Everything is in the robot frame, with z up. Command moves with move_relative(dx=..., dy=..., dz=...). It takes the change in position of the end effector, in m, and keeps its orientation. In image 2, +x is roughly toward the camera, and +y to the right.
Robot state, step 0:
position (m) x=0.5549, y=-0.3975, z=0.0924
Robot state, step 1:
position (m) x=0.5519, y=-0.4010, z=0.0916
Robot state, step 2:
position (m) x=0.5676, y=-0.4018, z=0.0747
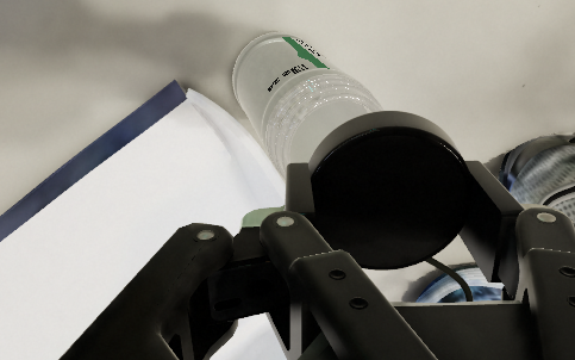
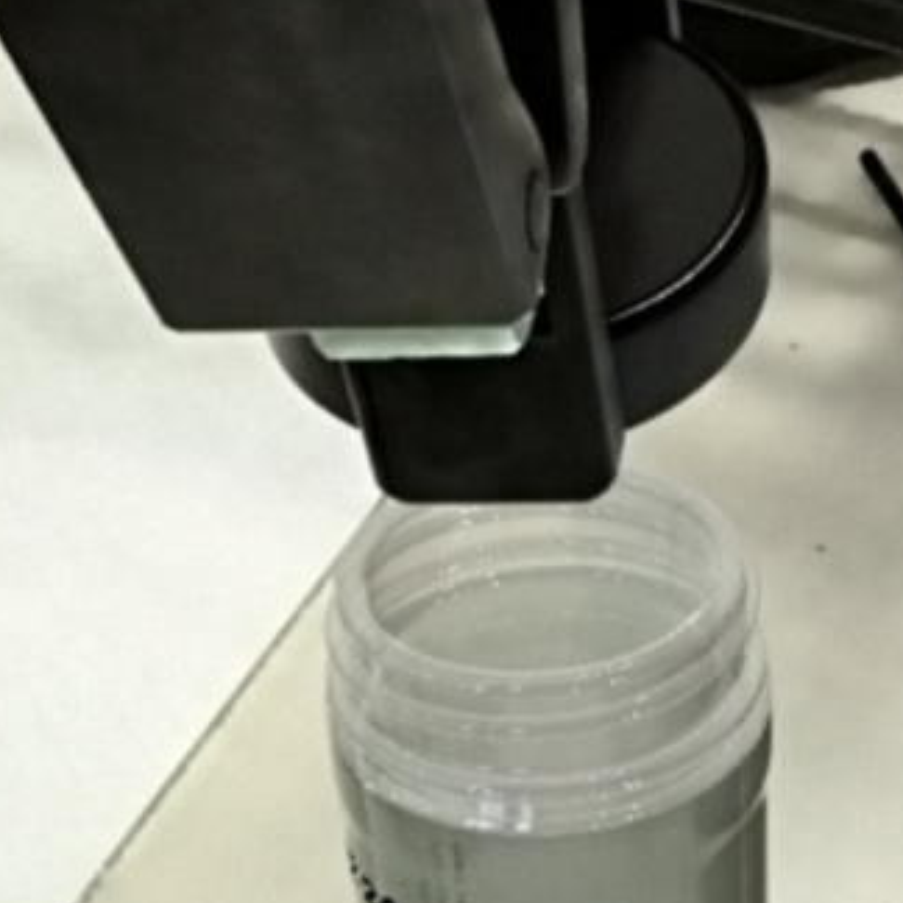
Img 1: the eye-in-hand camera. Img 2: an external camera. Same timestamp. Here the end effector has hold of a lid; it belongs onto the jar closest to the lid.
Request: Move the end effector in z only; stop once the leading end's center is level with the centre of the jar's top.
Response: move_relative(dx=0.0000, dy=0.0000, dz=-0.0317)

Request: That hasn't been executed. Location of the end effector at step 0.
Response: x=0.5549, y=-0.3975, z=0.0924

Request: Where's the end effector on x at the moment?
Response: 0.5676
